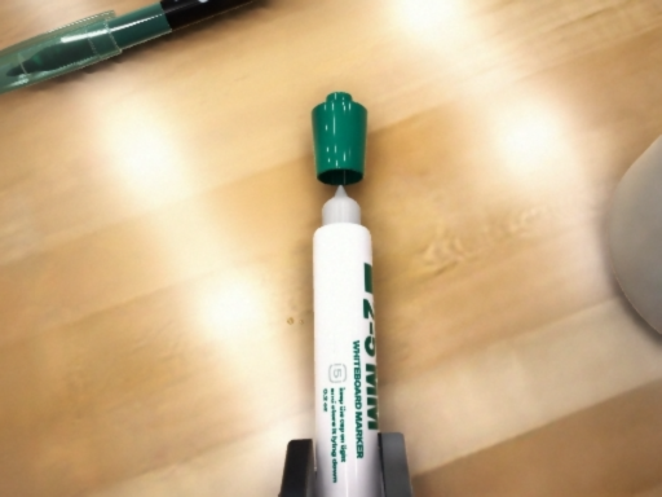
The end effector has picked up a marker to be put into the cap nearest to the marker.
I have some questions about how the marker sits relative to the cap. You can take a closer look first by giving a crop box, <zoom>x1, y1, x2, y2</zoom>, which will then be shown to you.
<zoom>240, 130, 450, 340</zoom>
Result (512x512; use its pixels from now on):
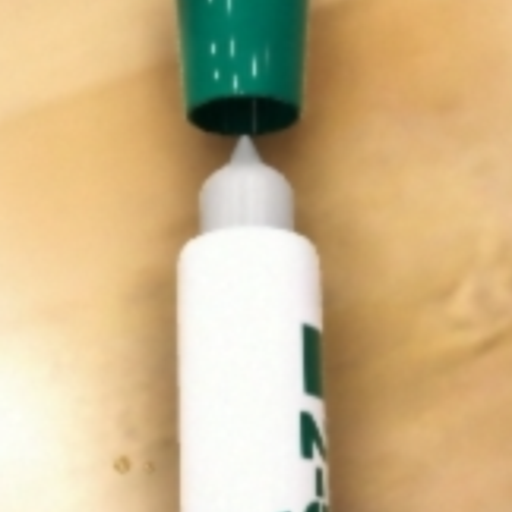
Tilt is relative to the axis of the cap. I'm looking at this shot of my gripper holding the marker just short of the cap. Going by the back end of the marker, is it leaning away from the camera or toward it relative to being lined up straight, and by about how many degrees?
Toward the camera, 3°
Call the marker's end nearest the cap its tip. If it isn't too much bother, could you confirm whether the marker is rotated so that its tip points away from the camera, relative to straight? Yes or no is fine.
Yes
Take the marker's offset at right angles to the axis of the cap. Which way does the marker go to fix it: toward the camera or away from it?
Toward the camera, 1.8 mm.
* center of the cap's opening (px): (244, 116)
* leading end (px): (244, 136)
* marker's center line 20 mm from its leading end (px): (249, 284)
